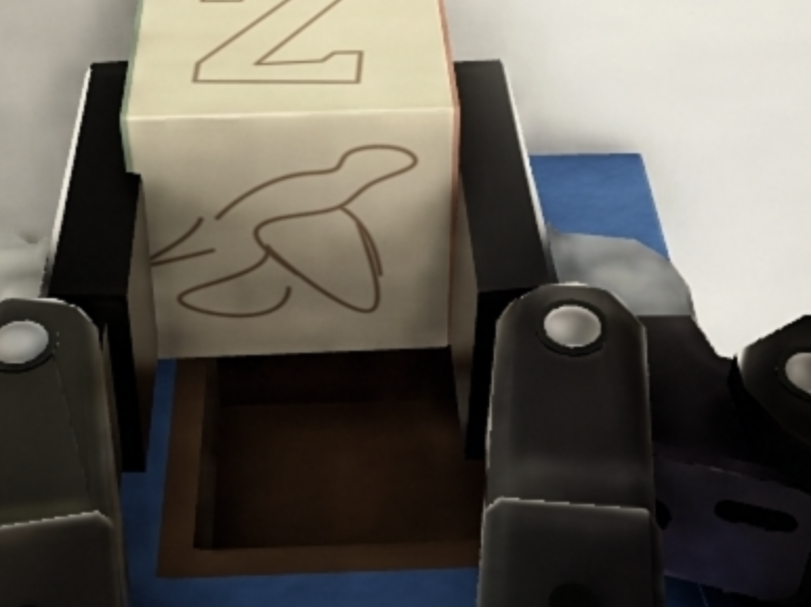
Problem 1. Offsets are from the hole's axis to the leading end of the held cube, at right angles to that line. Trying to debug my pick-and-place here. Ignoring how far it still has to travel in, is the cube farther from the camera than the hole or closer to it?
Farther
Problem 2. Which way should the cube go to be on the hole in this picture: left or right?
right
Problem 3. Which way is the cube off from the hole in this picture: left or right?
left
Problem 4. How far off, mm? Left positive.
8 mm
